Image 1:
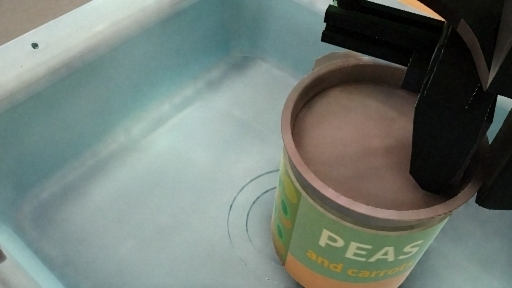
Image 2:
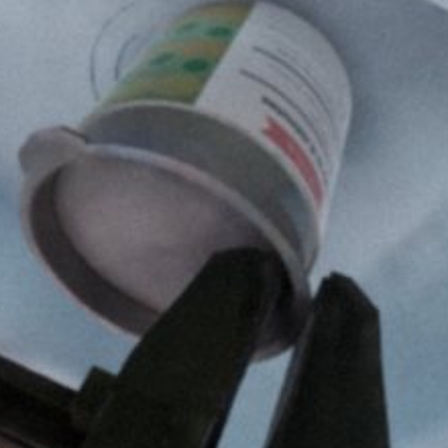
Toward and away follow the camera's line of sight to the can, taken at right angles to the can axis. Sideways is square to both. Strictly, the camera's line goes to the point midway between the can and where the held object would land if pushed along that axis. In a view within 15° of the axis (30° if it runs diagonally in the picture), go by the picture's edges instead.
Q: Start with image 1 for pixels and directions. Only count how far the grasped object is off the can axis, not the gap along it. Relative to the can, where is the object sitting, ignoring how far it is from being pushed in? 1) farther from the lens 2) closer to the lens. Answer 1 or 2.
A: 2

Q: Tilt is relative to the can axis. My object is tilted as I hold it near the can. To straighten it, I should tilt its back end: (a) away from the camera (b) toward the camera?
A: a

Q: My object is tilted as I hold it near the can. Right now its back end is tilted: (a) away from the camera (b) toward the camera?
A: b

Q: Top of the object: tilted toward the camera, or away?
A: Toward
